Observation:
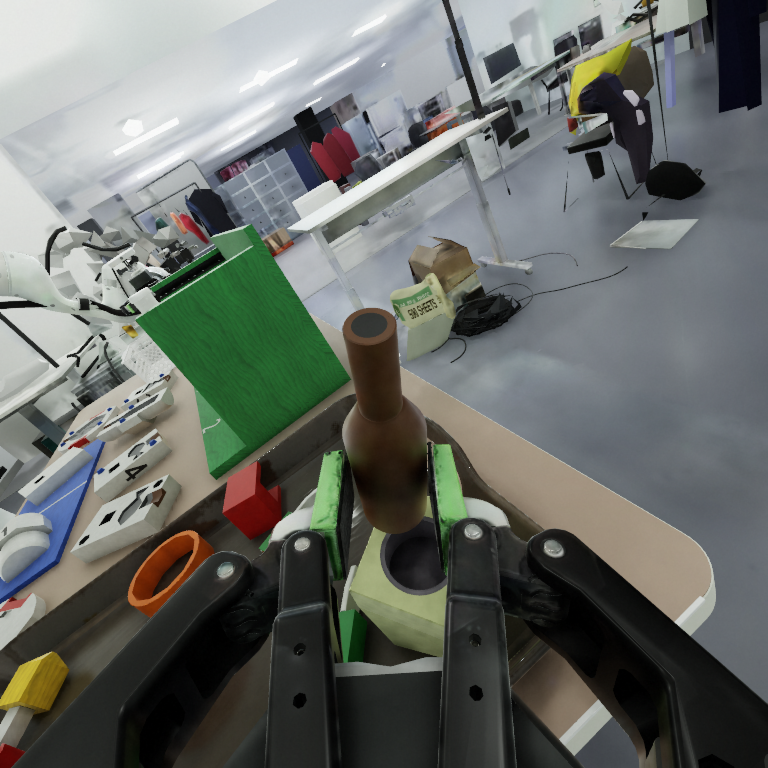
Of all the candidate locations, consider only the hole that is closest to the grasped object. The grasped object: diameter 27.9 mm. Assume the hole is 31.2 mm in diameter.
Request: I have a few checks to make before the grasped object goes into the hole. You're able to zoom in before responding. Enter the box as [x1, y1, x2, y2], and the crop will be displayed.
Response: [210, 330, 600, 720]
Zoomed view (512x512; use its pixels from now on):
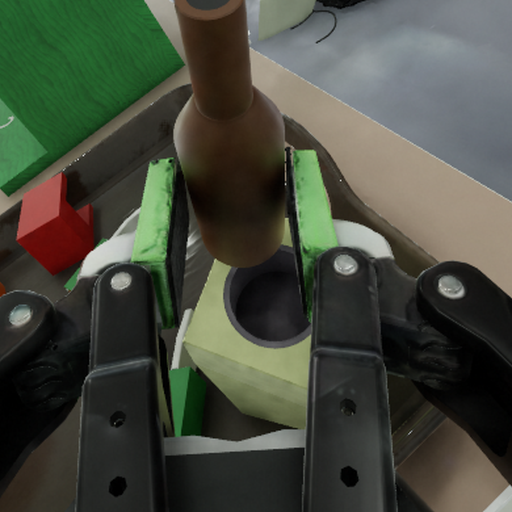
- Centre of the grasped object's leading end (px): (242, 226)
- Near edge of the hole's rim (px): (283, 340)
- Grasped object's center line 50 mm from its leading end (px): (231, 146)
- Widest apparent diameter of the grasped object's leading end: 84 px
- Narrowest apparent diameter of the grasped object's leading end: 80 px
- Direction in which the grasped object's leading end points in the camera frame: [0.08, 0.64, 0.77]
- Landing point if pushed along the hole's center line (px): (249, 255)
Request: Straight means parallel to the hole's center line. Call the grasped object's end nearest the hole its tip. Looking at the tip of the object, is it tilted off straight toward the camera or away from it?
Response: Away
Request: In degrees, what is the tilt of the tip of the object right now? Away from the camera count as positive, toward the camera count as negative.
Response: +3°
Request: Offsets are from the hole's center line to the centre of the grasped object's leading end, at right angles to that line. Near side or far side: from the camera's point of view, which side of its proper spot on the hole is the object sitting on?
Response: Far side
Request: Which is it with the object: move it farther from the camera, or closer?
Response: Move it closer to the camera, 14.9 mm.
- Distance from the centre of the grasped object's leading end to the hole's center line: 16.2 mm
